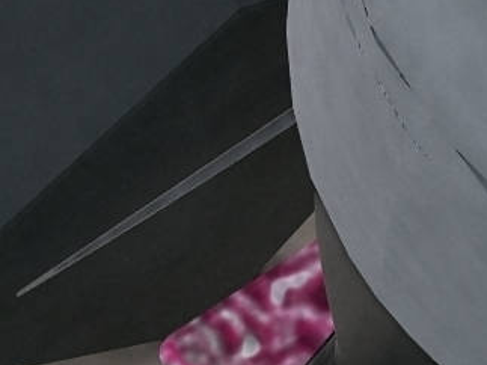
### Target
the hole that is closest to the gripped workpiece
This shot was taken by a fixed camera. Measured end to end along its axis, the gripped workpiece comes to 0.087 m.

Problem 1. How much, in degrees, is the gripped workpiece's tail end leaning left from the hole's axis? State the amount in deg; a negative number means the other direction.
1

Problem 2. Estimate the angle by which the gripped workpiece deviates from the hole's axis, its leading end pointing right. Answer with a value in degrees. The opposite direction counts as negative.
1

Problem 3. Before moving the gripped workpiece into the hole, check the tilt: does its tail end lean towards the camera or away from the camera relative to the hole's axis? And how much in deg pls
0°

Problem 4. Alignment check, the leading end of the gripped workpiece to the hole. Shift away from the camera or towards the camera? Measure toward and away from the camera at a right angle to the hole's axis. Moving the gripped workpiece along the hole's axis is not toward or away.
towards

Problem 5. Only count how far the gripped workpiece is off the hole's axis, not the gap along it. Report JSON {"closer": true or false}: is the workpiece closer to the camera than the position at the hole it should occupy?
{"closer": false}

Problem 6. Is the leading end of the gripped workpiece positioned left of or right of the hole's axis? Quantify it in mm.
right, 2 mm

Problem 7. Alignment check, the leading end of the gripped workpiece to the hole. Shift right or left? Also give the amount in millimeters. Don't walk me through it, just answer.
left, 2 mm
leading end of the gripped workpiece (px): [305, 246]
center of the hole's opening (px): [224, 161]
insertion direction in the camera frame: [-0.58, -0.75, 0.30]
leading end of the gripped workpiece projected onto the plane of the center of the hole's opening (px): [237, 159]
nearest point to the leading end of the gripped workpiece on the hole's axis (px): [292, 248]
